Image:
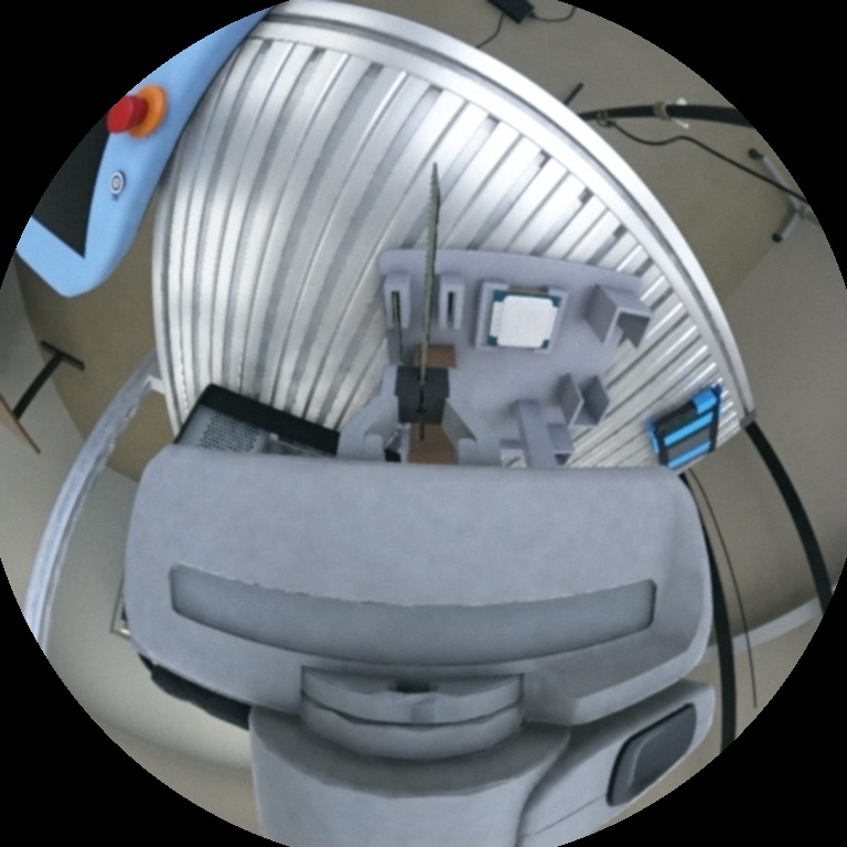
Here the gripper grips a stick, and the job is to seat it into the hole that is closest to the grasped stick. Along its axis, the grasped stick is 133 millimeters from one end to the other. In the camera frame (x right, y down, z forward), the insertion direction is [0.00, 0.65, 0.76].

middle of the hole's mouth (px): (422, 421)
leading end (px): (418, 432)
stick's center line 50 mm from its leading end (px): (422, 374)
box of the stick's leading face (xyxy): [416, 410, 420, 457]
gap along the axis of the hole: 9.8 mm
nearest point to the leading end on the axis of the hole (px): (422, 410)
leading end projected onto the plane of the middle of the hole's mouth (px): (418, 443)
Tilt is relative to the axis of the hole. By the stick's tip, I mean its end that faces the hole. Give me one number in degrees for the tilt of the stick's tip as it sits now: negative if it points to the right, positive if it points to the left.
+2°
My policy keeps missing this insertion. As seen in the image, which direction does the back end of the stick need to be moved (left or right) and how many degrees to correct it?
Left, 2 degrees
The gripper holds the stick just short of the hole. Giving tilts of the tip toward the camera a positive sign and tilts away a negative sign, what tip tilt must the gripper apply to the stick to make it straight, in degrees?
+9°
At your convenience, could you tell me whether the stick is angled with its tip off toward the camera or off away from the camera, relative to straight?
Away
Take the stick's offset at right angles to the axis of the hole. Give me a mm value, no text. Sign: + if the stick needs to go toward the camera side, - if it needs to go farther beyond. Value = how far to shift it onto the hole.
-17.0
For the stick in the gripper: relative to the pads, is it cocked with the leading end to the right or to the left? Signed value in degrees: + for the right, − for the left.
0
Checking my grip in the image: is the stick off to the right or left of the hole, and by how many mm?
Left, 2.3 mm
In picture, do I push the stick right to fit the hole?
Yes
